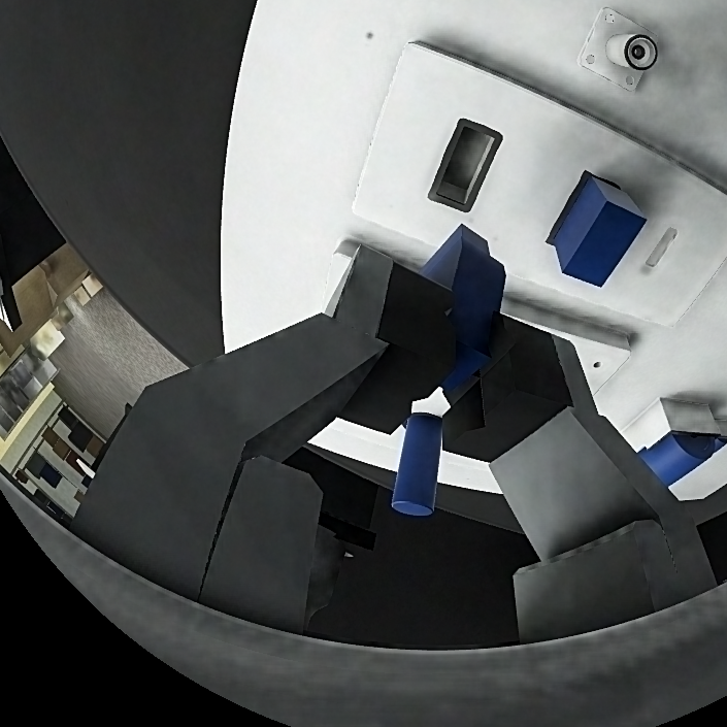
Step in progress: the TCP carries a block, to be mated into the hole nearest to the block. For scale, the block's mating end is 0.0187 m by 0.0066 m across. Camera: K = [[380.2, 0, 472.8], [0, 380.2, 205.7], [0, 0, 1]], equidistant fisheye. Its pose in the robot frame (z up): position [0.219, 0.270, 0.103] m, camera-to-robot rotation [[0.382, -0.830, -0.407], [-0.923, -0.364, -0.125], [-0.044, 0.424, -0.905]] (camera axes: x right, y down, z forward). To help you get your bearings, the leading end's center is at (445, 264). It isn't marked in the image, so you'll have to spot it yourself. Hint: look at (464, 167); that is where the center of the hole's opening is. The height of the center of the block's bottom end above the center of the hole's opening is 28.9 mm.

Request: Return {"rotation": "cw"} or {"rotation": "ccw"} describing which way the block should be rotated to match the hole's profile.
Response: {"rotation": "ccw"}

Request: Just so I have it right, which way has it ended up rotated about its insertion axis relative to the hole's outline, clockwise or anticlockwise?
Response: Clockwise

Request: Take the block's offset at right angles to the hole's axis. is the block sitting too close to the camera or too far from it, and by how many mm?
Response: too far from the camera, 11 mm

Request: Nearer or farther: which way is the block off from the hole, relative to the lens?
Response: Farther

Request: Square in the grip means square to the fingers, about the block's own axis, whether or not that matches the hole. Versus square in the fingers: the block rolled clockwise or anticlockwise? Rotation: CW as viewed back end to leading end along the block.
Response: clockwise

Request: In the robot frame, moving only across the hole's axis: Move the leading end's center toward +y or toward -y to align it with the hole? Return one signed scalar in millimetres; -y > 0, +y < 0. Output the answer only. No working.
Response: -2

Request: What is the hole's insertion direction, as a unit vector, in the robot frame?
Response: [0.00, 0.00, -1.00]

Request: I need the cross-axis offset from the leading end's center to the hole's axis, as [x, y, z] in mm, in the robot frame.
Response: [10.7, 2.2, 0.0]

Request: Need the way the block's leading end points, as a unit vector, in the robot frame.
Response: [-0.05, 0.09, -0.99]
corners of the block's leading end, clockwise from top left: (461, 223), (487, 241), (431, 300), (406, 285)
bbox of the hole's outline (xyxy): [435, 125, 495, 205]
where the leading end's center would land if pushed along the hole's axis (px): (457, 204)
